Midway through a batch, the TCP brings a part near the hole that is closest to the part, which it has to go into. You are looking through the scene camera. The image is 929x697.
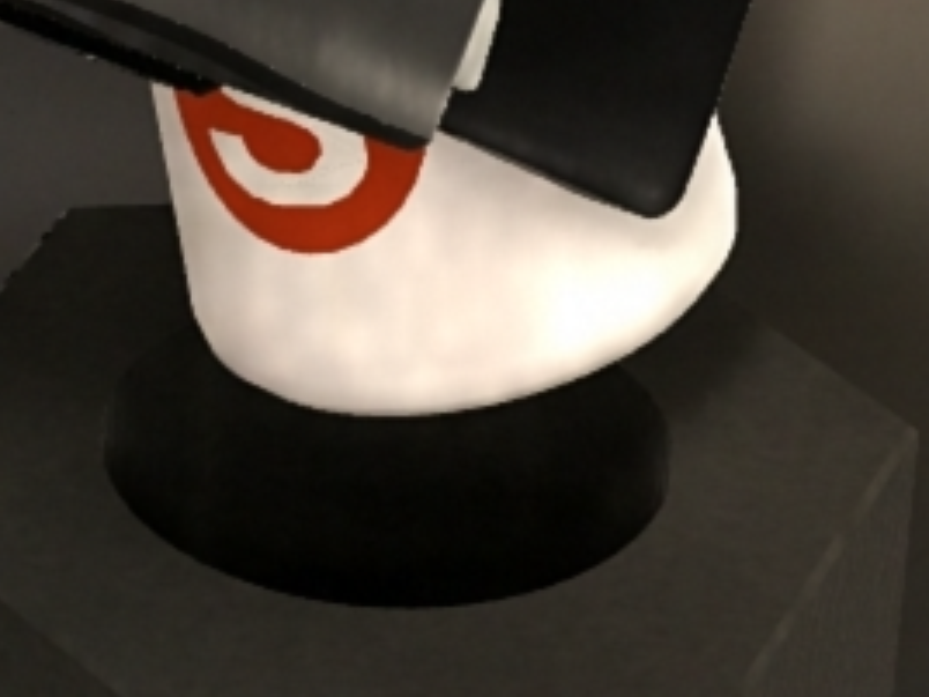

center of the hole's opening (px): (387, 444)
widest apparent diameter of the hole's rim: 574 px
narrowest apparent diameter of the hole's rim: 317 px
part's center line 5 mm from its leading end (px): (459, 225)
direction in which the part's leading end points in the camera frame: [0.19, 0.84, 0.50]
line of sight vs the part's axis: 63 degrees
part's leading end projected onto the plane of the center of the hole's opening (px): (467, 423)
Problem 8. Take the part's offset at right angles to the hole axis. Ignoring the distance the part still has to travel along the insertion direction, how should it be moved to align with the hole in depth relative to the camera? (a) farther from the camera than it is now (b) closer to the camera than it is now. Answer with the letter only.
b
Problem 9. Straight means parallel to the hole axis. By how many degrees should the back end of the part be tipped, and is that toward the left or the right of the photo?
15°, toward the right.
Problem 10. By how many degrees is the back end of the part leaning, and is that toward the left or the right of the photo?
15°, toward the left.
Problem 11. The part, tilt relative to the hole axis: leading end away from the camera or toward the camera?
toward
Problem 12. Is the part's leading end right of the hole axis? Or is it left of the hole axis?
right
